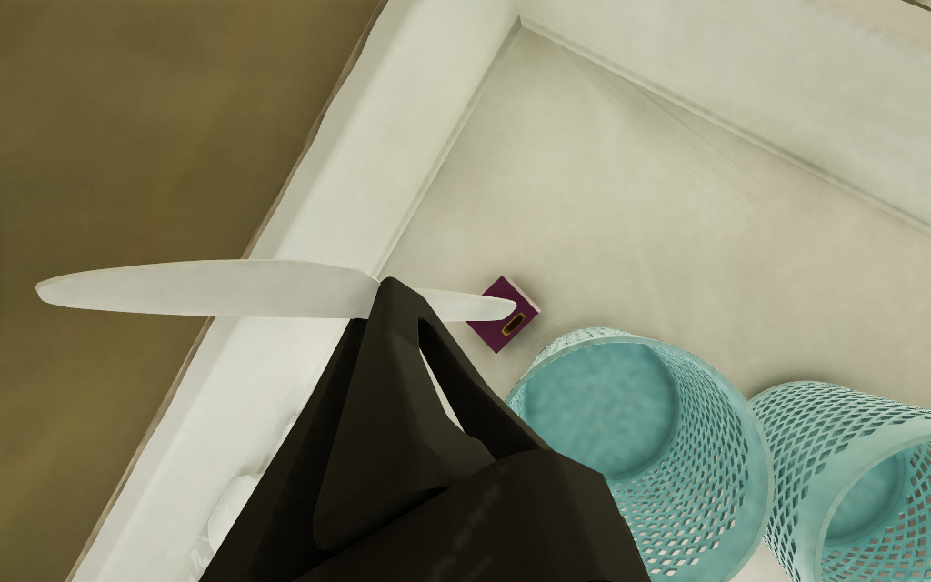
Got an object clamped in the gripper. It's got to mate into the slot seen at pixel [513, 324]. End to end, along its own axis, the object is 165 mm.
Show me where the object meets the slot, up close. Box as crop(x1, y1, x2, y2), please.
crop(450, 250, 550, 350)
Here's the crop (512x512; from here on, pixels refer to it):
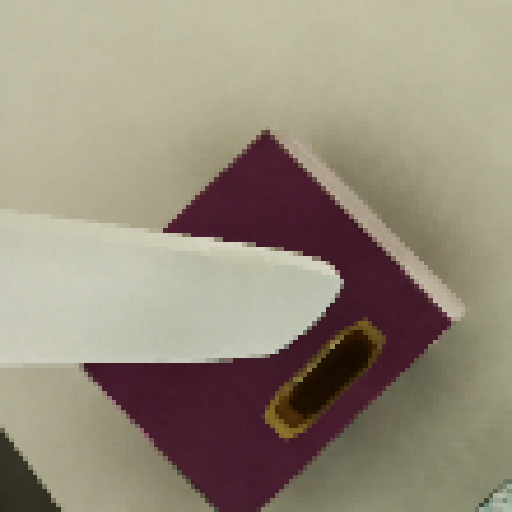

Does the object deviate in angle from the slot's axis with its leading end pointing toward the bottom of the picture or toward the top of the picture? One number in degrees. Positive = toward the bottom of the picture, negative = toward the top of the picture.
4

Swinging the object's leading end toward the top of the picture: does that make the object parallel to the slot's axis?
Yes

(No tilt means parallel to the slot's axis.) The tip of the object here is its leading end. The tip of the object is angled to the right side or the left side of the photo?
It is angled to the right side.

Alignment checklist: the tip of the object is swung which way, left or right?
right

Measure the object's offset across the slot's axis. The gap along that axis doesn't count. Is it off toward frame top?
Yes

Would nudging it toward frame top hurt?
Yes
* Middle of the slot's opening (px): x=324, y=379
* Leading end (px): x=310, y=310
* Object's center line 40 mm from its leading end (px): x=79, y=292

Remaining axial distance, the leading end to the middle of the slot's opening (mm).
Unclear when looking along the axis: roughly 31 to 57 mm. A look from the side would settle it.
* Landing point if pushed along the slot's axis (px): x=344, y=296
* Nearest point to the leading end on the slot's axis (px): x=287, y=405
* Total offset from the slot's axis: 8.2 mm
